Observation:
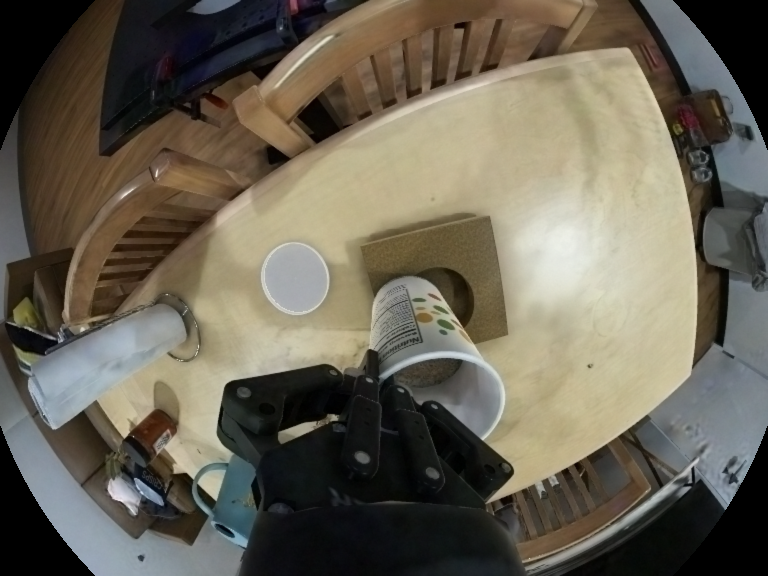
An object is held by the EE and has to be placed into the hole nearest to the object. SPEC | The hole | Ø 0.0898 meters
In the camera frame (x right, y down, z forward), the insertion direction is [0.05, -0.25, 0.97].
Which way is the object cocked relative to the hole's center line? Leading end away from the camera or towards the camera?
Towards

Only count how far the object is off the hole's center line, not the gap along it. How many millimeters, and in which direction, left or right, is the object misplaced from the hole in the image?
34.2 mm, left

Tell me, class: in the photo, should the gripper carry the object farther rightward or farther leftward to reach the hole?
It should carry it farther rightward.

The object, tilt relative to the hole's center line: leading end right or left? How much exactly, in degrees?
Left, 2°

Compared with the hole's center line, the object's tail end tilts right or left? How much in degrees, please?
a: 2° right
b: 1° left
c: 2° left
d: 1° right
a
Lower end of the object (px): [408, 311]
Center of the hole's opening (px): [437, 305]
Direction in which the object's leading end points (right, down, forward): [-0.01, -0.28, 0.96]

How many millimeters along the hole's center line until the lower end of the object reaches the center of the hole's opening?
Can't tell exactly at this size: roughly 0 to 25 mm. A closer look would settle it.
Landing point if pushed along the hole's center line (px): [408, 309]
